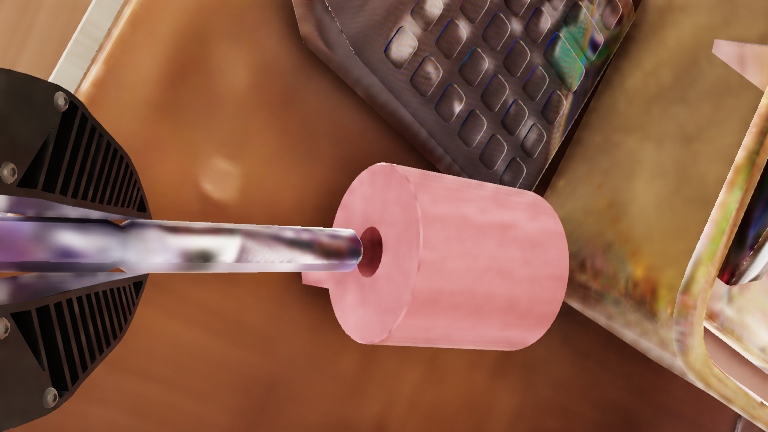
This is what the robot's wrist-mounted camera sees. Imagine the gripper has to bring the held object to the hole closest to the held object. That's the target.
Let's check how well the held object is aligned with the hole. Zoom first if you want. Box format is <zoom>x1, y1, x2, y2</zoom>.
<zoom>220, 100, 440, 320</zoom>
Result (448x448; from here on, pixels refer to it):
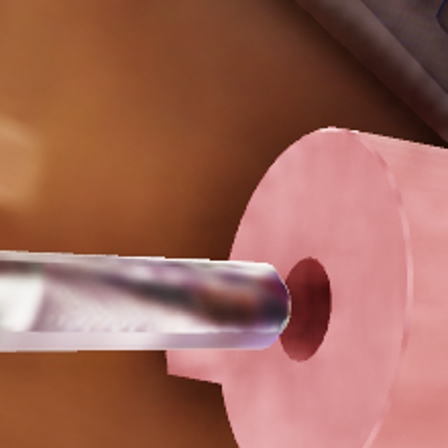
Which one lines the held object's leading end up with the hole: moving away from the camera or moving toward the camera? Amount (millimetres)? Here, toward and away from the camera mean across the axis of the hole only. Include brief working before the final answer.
Leading end at [277, 306], hole at [303, 309]
Gap along the axis ≈ 2.5 mm
Pushed straight in, it lands at [291, 307]
Its miss has a component of 12.7 px away from the camera
Scale that way ≈ 3.3 px/mm
Offset = 12.7 / 3.3 = 3.8 mm
So: Toward, 3.8 mm
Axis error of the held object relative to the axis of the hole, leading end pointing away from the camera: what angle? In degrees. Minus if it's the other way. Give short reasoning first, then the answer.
Leading end at [277, 306]
30 mm back along its center line: [93, 302]
If it were straight, that would be at [93, 283]
The difference has a component of 1.5 px toward the camera
At about 2.72 px/mm, that's 1.5 / 2.72 = 0.6 mm
Its tail end leans asin(0.6 / 30) = 1° that way, so its leading end points away from the camera
So: +1
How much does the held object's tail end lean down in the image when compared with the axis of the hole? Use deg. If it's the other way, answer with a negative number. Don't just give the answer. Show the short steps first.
Leading end at [277, 306]
30 mm back along its center line: [93, 302]
If it were straight, that would be at [93, 283]
The difference has a component of 18.8 px down in the image
At about 7.09 px/mm, that's 18.8 / 7.09 = 2.7 mm
Its tail end leans asin(2.7 / 30) = 5° that way, so its leading end points up in the image
So: +5
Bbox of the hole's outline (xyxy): [277, 257, 331, 362]
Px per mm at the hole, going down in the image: 6.7
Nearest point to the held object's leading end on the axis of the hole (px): [289, 307]
